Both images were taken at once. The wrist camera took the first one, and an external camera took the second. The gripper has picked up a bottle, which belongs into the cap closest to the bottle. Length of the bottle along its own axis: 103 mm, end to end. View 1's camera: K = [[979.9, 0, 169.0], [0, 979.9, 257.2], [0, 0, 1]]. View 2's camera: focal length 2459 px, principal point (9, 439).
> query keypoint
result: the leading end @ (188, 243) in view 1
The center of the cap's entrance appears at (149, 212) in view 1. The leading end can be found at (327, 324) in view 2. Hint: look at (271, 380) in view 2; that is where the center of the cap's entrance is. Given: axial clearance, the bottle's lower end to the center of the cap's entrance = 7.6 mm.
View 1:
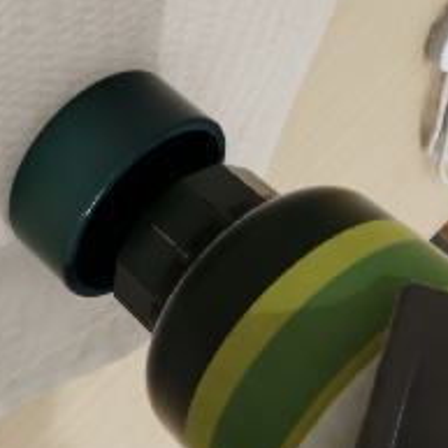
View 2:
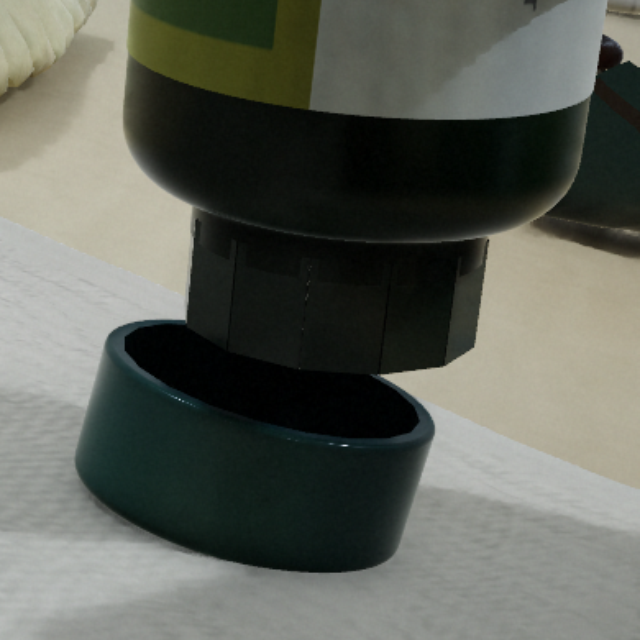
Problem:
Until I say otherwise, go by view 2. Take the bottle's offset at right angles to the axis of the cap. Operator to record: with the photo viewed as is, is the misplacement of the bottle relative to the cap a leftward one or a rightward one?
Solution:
Rightward

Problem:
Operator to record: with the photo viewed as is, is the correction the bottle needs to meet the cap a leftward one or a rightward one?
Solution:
Leftward

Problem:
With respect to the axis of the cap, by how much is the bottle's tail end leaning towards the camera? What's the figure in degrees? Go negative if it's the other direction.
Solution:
4

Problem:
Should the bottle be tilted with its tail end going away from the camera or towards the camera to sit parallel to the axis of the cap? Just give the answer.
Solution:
away

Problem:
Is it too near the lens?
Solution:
No

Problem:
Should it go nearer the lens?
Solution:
Yes
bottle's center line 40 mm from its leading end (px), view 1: (352, 390)
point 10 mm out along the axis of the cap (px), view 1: (189, 247)
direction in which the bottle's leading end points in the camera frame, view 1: [-0.62, -0.57, 0.54]
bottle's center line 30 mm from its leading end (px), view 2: (356, 63)
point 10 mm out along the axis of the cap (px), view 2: (294, 297)
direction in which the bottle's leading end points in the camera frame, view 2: [-0.06, 0.93, 0.36]
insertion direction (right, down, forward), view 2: [-0.23, 0.92, 0.33]
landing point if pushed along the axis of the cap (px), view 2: (309, 386)
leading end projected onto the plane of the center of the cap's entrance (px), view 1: (159, 217)

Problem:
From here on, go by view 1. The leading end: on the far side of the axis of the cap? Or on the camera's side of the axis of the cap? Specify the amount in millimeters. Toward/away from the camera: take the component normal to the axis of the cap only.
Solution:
far side, 4.7 mm

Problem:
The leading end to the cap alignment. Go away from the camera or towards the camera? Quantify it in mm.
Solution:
towards, 4.7 mm
